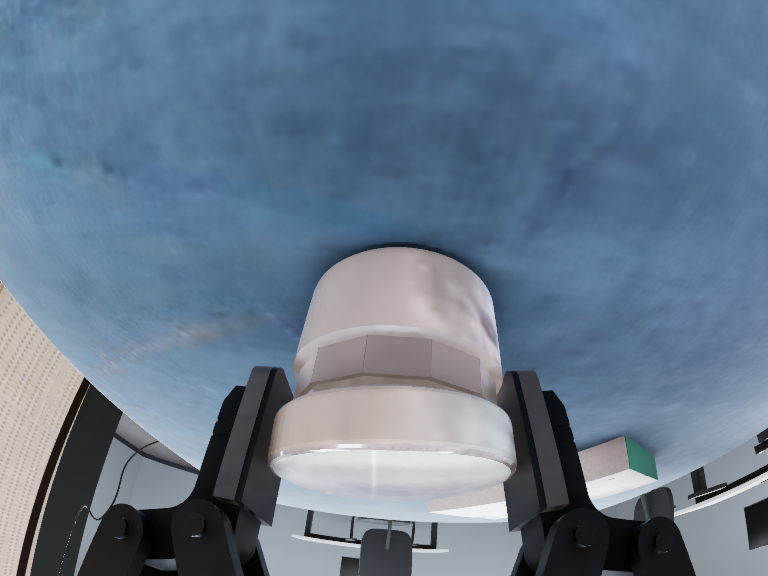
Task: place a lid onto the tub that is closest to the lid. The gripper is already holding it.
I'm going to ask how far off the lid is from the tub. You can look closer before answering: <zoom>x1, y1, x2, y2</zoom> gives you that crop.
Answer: <zoom>250, 226, 600, 576</zoom>
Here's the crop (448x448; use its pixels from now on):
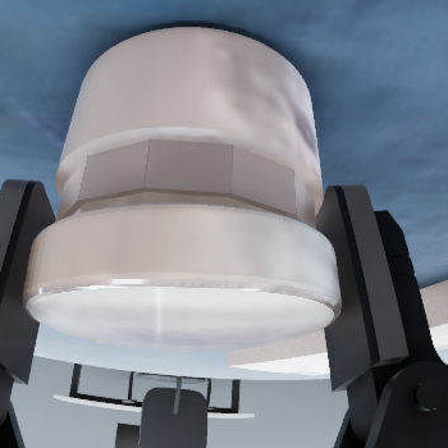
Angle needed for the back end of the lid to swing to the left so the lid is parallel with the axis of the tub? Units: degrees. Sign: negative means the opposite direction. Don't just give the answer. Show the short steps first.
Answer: Leading end at [182, 267]
10 mm back along its center line: [181, 316]
If it were straight, that would be at [178, 316]
The difference has a component of 2.9 px to the right
At about 5.39 px/mm, that's 2.9 / 5.39 = 0.5 mm
Its back end leans asin(0.5 / 10) = 3° that way, so its leading end points to the left
So: 3
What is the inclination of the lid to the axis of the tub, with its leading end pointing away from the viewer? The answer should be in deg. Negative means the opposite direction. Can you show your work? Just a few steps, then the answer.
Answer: If it were straight, the lid would be seen about 71° from end-on
It's seen about 71° from end-on
Its back end leans 71 - 71 = 0°
So: 0
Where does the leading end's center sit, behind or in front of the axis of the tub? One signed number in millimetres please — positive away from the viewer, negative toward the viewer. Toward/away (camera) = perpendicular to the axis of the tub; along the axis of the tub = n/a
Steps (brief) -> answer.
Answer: Leading end at [182, 267], tub at [184, 250]
Gap along the axis ≈ 4.1 mm
Pushed straight on, it lands at [184, 248]
Its miss has a component of 1.4 px toward the viewer
Scale that way ≈ 1.8 px/mm
Offset = 1.4 / 1.8 = 0.8 mm
So: -0.8
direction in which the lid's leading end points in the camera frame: [0.03, -0.74, 0.68]
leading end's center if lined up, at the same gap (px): [183, 268]
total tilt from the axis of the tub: 3°
